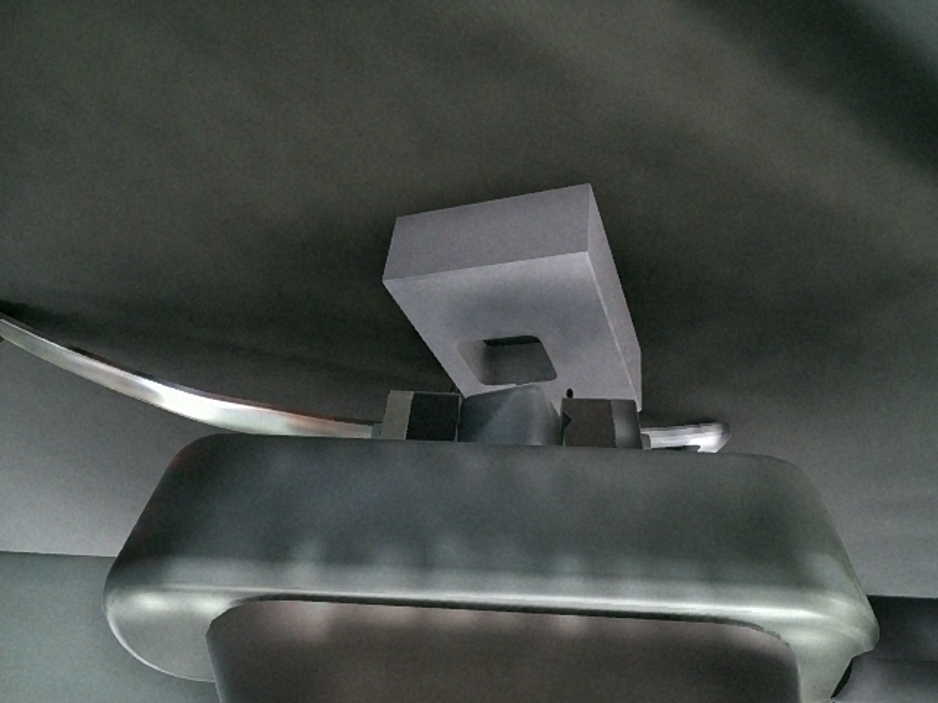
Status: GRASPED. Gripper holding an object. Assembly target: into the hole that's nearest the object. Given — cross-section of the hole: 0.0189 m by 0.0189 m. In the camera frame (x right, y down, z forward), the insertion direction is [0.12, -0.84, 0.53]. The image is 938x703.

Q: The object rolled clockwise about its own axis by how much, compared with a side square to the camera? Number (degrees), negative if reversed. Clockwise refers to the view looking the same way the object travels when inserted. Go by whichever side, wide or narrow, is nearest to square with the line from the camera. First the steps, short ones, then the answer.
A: Across its leading end, its midline runs from (475, 413) to (552, 398)
Square to the camera, that would run from (471, 404) to (555, 407)
So it's rolled about 22° anticlockwise
Final answer: -22
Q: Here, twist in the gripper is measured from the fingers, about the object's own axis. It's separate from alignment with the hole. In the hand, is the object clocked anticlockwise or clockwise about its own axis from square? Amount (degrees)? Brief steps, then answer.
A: Across its leading end, its midline runs from (475, 413) to (552, 398)
Square in the fingers, that would run from (471, 404) to (555, 408)
So it's rolled about 22° anticlockwise
Final answer: 22° anticlockwise
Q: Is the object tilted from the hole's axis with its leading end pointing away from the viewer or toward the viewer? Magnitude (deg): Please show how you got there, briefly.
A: Leading end at (513, 406)
10 mm back along its center line: (511, 446)
If it were straight, that would be at (509, 449)
The difference has a component of 2.2 px toward the viewer
At about 2.07 px/mm, that's 2.2 / 2.07 = 1.1 mm
Its tail end leans asin(1.1 / 10) = 6° that way, so its leading end points away from the viewer
Final answer: 6° away
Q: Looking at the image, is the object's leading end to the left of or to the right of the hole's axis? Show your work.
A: Leading end at (513, 406), hole at (508, 362)
Gap along the axis ≈ 10.8 mm
Pushed straight in, it lands at (517, 363)
Its miss has a component of 9.5 px to the right
Scale that way ≈ 4.53 px/mm
Offset = 9.5 / 4.53 = 2.1 mm
Final answer: right
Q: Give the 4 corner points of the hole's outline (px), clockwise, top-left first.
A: (453, 342), (537, 333), (560, 380), (482, 386)
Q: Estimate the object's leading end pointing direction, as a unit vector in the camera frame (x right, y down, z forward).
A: [0.07, -0.78, 0.62]
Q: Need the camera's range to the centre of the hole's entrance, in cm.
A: 15.9 cm
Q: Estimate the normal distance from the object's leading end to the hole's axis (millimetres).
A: 2.1
